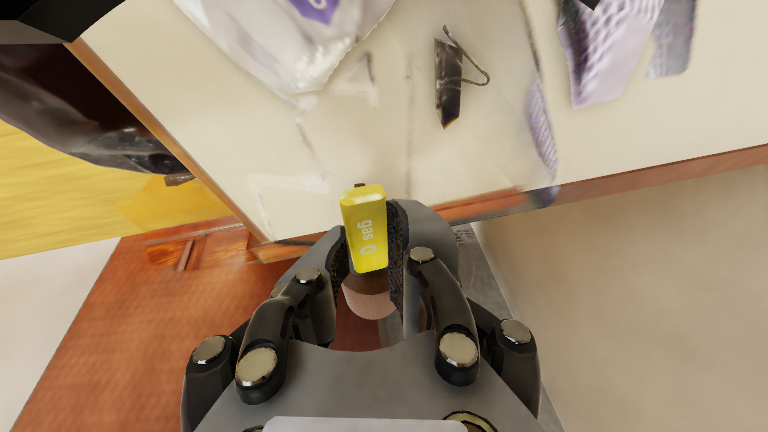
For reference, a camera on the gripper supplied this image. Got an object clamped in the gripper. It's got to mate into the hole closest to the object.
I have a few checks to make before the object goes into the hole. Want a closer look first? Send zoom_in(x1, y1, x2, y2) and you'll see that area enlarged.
zoom_in(290, 150, 410, 270)
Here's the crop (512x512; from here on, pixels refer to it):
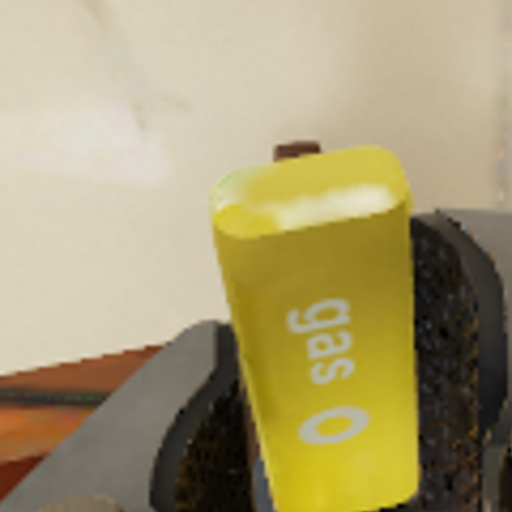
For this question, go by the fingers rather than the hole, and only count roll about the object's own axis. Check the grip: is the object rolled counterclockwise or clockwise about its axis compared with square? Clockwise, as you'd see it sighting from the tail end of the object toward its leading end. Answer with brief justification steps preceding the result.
Across its leading end, its midline runs from [276, 503] to [414, 472]
Square in the fingers, that would run from [275, 492] to [416, 482]
So it's rolled about 10° counterclockwise
=> counterclockwise
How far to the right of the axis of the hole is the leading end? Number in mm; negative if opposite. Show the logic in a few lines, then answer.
Leading end at [346, 487], hole at [347, 476]
Gap along the axis ≈ 1.7 mm
Pushed straight in, it lands at [346, 492]
Its miss has a component of 1.6 px left
Scale that way ≈ 6.81 px/mm
Offset = 1.6 / 6.81 = 0.2 mm
=> -0.2
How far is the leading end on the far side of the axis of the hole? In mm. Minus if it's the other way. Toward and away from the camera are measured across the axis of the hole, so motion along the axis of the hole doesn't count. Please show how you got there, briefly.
Leading end at [346, 487], hole at [347, 476]
Gap along the axis ≈ 1.7 mm
Pushed straight in, it lands at [346, 492]
Its miss has a component of 15.8 px to the near side
Scale that way ≈ 6.11 px/mm
Offset = 15.8 / 6.11 = 2.6 mm
=> -2.6
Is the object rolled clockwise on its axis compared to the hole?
no
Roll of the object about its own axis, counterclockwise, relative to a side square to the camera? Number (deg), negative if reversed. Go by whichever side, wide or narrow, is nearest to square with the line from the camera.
5
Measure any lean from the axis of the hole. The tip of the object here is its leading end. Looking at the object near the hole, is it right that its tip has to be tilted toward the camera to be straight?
No
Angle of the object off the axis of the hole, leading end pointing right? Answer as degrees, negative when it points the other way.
1
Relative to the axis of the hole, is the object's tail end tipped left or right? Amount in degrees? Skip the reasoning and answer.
left, 1°
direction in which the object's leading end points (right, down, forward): [0.03, 0.65, 0.76]
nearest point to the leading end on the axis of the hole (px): [346, 471]
